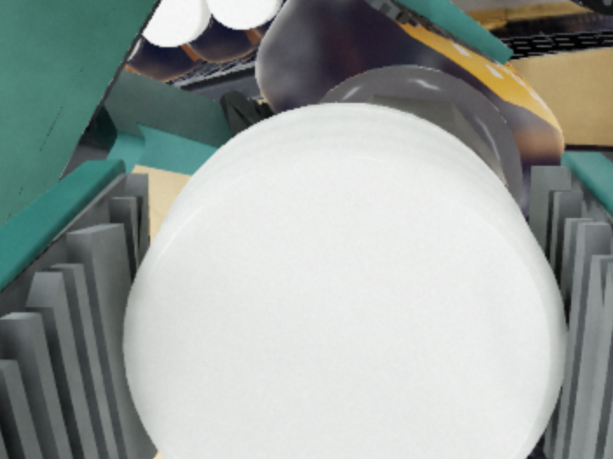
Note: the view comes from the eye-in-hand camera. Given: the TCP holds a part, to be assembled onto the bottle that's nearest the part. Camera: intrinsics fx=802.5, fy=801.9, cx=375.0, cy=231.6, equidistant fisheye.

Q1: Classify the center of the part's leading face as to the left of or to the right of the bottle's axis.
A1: left

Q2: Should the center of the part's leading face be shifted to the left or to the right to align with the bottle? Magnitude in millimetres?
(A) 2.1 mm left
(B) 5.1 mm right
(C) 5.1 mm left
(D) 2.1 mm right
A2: B

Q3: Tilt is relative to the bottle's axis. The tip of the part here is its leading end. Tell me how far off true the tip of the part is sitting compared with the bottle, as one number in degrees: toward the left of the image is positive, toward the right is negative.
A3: 6.0°

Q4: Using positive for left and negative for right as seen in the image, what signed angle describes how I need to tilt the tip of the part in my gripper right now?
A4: -6.0°
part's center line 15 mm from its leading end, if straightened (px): (325, 355)

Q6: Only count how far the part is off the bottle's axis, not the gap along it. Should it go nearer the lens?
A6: No
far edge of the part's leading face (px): (317, 436)
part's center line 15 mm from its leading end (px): (345, 353)
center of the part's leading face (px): (344, 284)
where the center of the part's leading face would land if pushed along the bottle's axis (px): (371, 185)
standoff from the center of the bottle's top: 34.8 mm
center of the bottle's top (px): (401, 218)
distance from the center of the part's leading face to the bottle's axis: 6.5 mm
